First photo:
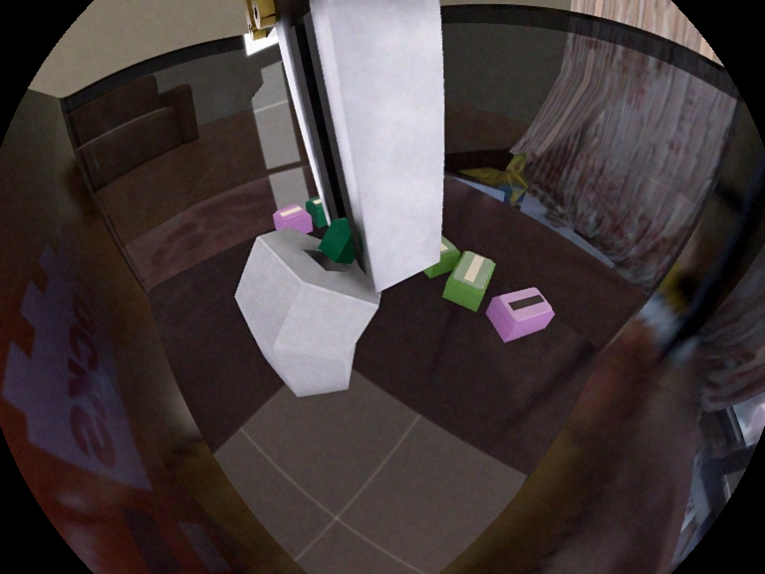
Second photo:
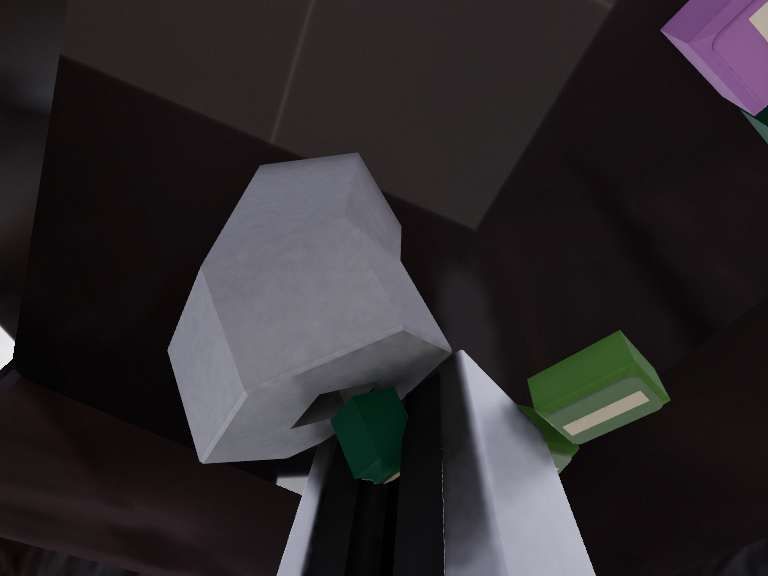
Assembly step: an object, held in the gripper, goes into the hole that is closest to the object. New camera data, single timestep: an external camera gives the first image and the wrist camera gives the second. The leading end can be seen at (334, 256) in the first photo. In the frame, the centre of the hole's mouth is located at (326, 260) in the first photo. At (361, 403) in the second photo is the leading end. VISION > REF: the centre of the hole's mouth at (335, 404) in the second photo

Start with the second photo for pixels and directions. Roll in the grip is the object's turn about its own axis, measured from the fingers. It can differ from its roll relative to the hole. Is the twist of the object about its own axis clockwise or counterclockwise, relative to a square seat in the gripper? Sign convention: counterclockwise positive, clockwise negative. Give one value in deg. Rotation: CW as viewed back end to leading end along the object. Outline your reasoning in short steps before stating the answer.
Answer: Across its leading end, its midline runs from (341, 408) to (381, 398)
Square in the fingers, that would run from (346, 403) to (376, 402)
So it's rolled about 21° counterclockwise
So: 21
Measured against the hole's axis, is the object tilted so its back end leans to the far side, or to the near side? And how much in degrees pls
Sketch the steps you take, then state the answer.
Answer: Leading end at (361, 403)
10 mm back along its center line: (389, 464)
If it were straight, that would be at (390, 464)
The difference has a component of 0.0 px to the near side
At about 1.1 px/mm, that's 0.0 / 1.1 = 0.0 mm
Its back end leans asin(0.0 / 10) = 0° that way
So: 0°
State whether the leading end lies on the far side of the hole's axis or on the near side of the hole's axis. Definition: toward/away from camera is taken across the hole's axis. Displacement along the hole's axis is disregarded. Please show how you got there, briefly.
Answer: The second photo: leading end at (361, 403), hole at (335, 404)
The first photo: leading end at (334, 256), hole at (326, 260)
Let g be the gap along the axis, d the offset away from the second photo's camera, and s the offset to the right in the second photo
s ≈ 3.7 mm
In the second photo it looks 1.5 mm out along the axis: 0.96 g + 0.29 d - 0.01 s = 1.5
In the first photo it looks 1.5 mm across the axis (right is positive): 1.0 d + 0.01 s = 1.5
Solving: g = 1.2 mm, d = 1.5 mm
So: far side
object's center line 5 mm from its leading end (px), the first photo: (342, 241)
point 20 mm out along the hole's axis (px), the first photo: (361, 197)
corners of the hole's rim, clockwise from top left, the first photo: (301, 248), (327, 252), (350, 272), (326, 271)
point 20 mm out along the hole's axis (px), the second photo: (393, 537)
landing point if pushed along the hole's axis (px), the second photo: (358, 396)
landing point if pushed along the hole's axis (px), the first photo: (333, 259)
